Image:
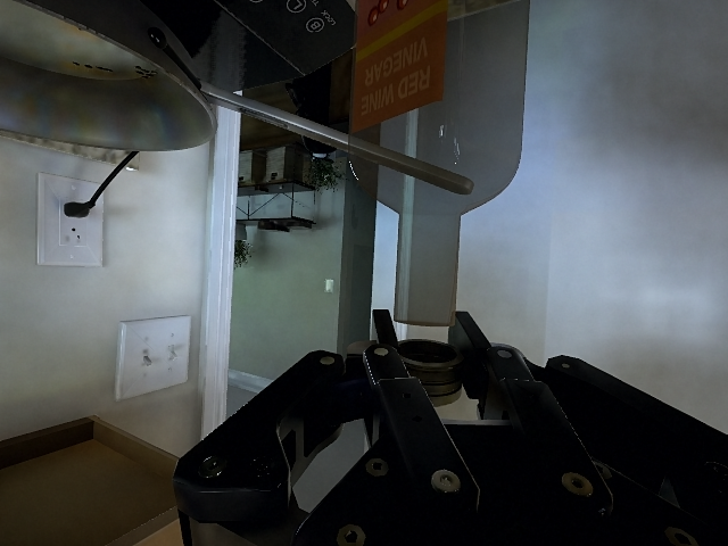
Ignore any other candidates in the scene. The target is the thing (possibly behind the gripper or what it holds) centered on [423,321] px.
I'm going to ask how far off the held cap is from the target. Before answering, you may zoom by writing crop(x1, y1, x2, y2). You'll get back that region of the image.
crop(350, 310, 480, 440)
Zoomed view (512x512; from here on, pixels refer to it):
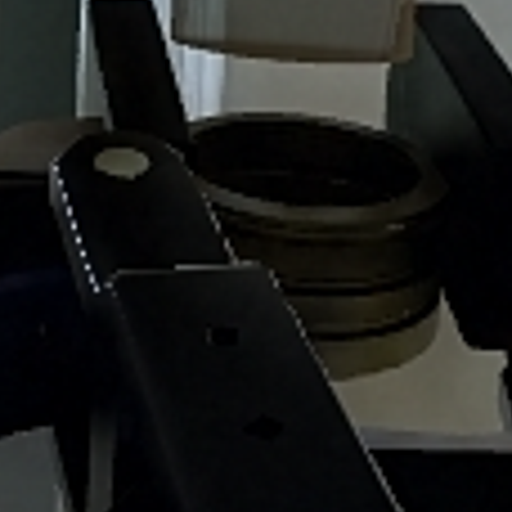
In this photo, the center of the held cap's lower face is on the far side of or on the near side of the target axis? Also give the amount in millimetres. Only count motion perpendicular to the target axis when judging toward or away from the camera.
Can't tell exactly from this view: somewhere between 5 mm to the near side and 11 mm to the far side. I'd look again from closer, or from another side.
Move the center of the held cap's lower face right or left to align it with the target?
Left
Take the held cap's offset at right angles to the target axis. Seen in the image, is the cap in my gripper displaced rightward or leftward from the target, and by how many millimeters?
Rightward, 2 mm
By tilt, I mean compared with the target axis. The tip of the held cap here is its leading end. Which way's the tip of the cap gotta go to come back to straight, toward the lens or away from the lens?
Away
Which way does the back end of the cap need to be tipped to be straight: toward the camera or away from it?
The back end needs to be tipped toward the camera.
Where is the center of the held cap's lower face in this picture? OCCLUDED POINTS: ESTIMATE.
(299,160)
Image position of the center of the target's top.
(289,44)
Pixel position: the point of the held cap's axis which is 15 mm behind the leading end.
(290,294)
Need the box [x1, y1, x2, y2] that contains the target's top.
[170, 28, 413, 64]
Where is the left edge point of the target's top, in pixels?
(169,35)
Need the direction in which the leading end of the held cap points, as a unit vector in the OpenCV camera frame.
[0.04, -0.99, -0.16]
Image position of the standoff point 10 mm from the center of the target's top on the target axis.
(284,140)
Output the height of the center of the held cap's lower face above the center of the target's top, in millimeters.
12 mm
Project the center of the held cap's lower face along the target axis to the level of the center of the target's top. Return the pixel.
(305,44)
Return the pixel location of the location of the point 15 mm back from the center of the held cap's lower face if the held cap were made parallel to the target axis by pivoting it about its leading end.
(291,302)
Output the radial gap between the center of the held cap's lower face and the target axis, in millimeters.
2 mm
